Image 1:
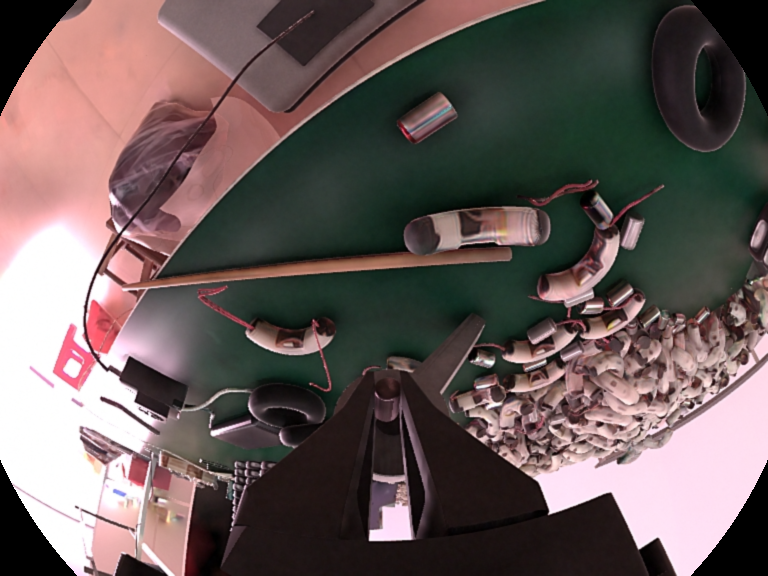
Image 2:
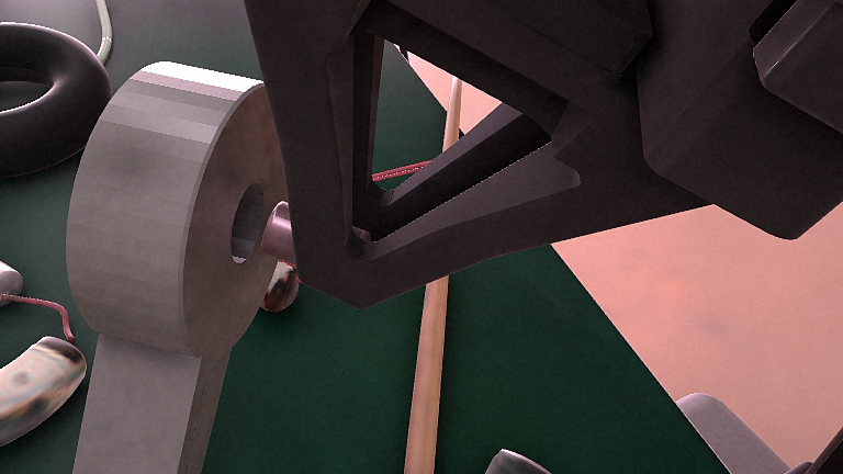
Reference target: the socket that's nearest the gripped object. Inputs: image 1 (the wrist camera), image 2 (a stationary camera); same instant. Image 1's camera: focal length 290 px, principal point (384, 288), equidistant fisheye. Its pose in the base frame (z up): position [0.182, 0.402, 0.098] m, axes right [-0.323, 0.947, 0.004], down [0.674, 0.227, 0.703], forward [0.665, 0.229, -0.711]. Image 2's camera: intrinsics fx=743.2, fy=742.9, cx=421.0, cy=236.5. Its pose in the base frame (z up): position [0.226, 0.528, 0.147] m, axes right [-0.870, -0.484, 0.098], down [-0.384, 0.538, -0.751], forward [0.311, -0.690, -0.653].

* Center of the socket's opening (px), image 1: (392, 419)
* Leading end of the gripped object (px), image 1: (385, 411)
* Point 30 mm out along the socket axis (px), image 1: (398, 391)
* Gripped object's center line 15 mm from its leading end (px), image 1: (387, 392)
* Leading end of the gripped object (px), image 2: (271, 226)
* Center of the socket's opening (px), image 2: (248, 223)
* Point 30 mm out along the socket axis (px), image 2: (401, 258)
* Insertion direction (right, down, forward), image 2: [-0.97, -0.22, 0.11]
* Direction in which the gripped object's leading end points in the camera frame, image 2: [-0.94, -0.34, 0.00]
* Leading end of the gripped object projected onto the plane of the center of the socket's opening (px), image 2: (255, 222)
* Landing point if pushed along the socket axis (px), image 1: (385, 413)
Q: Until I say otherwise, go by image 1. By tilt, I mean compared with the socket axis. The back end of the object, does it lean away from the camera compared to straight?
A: Yes
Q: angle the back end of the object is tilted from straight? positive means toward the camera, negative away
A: -9°
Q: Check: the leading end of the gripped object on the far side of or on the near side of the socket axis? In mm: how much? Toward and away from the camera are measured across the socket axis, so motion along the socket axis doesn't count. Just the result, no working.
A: Far side, 2 mm
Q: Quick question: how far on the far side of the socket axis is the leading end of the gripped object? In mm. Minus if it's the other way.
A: 2
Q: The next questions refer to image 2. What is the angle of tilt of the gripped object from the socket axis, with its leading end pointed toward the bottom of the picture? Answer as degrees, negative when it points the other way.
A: -7
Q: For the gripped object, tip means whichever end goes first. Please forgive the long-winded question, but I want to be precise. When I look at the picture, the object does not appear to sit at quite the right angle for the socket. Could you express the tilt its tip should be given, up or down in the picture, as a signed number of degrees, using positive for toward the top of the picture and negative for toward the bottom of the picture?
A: -7°
